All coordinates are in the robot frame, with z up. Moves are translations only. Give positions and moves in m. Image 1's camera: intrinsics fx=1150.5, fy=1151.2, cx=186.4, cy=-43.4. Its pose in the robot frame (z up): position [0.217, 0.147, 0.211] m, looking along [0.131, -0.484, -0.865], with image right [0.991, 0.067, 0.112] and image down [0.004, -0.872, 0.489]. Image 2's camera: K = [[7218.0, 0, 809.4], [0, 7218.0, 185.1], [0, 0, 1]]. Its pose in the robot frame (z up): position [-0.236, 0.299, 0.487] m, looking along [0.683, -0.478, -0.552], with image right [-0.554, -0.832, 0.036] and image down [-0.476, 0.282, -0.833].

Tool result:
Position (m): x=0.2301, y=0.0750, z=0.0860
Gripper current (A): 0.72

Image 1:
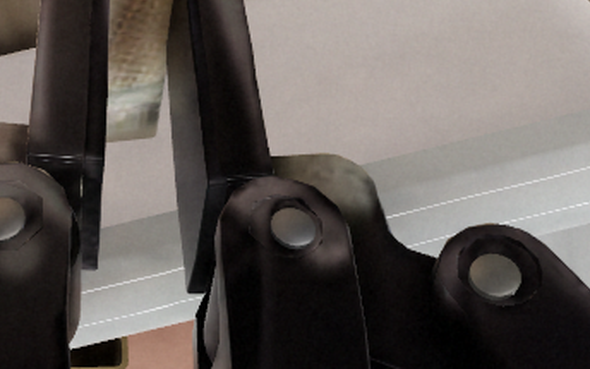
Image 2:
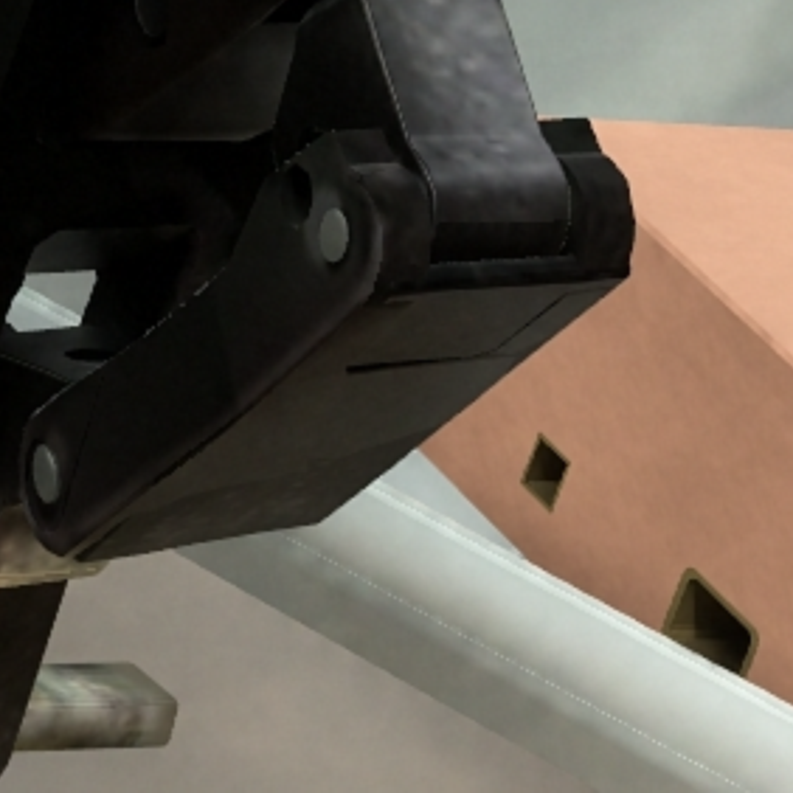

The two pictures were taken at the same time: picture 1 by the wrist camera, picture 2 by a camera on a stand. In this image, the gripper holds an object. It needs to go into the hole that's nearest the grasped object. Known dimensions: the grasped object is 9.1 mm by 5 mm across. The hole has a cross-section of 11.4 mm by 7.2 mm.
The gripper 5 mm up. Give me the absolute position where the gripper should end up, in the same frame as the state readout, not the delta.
x=0.2301, y=0.0750, z=0.0910
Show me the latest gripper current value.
0.72 A
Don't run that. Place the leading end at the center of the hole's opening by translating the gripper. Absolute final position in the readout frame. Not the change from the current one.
x=0.2274, y=0.0147, z=0.0721
